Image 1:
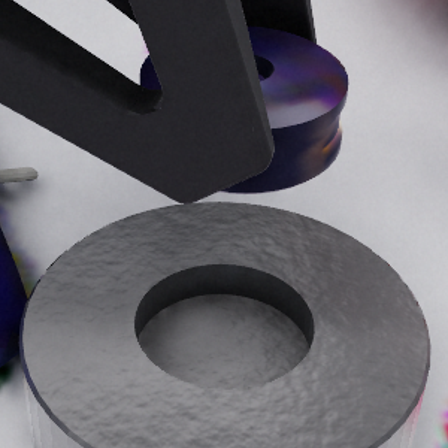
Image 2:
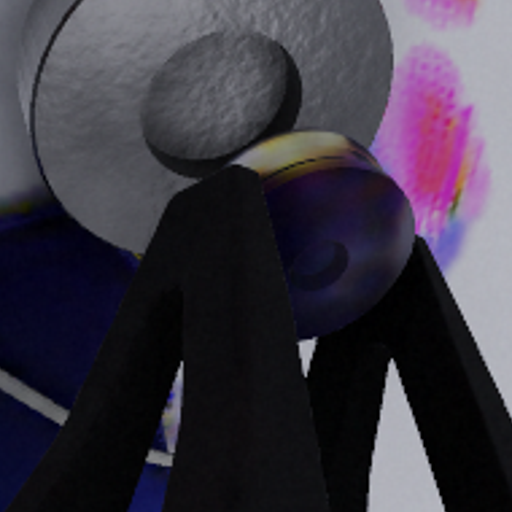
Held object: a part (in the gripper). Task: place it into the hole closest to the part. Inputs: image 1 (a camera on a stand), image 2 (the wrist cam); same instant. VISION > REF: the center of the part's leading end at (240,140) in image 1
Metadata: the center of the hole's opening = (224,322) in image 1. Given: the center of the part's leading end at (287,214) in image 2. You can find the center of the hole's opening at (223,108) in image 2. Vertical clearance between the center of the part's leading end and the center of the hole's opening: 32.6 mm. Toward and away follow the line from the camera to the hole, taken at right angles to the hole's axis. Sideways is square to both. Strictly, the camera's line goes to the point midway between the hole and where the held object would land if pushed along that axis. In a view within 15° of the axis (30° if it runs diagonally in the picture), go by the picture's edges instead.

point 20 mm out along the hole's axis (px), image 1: (229,222)
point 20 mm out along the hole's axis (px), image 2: (267,172)
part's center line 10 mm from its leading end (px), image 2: (315,259)
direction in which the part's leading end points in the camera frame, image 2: [-0.26, -0.47, 0.84]
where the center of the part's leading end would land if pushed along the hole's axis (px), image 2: (212,100)
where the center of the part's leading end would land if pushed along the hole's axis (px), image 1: (231,312)
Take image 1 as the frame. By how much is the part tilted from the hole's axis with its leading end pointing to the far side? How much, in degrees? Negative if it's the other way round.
-1
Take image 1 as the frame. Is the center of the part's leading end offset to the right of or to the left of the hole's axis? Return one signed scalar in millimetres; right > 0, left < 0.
1.0
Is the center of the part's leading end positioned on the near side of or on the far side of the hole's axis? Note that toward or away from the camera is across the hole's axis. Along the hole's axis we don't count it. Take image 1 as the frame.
far side
